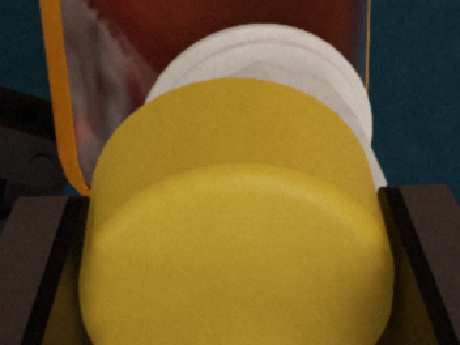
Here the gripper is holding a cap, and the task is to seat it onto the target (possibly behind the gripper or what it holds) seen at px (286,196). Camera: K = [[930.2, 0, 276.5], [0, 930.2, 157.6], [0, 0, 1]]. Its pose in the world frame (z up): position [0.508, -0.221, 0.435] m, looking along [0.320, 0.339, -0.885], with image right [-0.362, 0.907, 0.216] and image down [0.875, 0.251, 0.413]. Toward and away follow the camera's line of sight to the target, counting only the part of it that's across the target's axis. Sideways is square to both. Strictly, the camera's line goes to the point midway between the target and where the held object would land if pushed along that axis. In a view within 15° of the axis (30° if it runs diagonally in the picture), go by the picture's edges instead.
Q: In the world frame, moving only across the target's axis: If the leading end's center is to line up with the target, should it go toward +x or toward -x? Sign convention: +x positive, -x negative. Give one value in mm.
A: 1.0
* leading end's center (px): [233, 201]
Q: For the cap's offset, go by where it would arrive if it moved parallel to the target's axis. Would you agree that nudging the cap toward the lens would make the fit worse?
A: Yes
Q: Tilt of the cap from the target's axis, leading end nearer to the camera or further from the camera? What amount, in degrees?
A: nearer, 4°
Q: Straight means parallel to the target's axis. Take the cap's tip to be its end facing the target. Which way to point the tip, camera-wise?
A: Away from the camera.
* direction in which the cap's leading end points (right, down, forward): [-0.07, -0.54, 0.84]
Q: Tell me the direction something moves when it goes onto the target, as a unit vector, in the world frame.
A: [0.00, 0.00, -1.00]
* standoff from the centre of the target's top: 7.9 mm
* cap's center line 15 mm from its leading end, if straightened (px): [260, 271]
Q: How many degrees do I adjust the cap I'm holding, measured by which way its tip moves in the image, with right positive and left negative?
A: -10°
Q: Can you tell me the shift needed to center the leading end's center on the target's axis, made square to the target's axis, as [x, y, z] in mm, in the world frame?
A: [1.0, 8.8, 0.0]
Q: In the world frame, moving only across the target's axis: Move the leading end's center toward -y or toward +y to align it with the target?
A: +y
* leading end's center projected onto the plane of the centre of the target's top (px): [221, 170]
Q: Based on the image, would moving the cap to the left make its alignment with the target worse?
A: Yes
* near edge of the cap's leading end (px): [177, 86]
